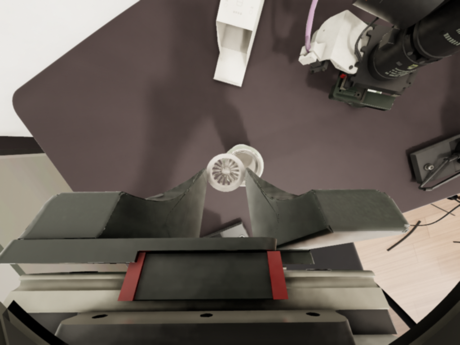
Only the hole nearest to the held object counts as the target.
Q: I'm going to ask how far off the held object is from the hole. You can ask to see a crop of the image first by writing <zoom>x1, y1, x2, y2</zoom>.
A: <zoom>180, 120, 300, 240</zoom>
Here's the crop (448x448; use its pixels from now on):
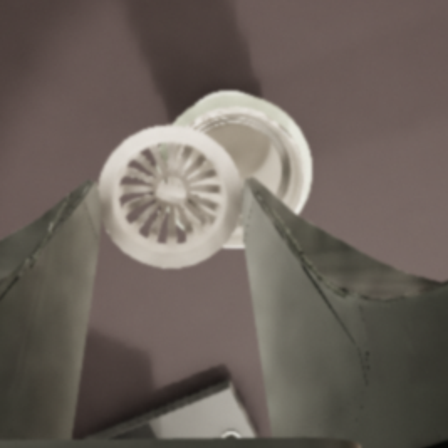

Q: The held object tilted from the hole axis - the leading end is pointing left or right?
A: left

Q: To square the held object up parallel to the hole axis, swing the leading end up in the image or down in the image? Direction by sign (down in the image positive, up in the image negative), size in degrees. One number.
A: -0.3

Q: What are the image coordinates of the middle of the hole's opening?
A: [234, 181]

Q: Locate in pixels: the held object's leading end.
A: [171, 188]

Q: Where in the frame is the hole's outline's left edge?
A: [167, 180]

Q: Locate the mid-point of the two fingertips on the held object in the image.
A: [168, 174]

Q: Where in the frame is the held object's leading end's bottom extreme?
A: [172, 234]

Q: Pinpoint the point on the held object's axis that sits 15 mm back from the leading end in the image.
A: [170, 197]

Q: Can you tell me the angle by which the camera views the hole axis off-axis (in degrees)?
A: 10.4°

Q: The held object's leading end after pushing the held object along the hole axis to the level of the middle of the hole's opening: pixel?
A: [176, 177]

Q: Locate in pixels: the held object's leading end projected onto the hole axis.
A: [236, 192]
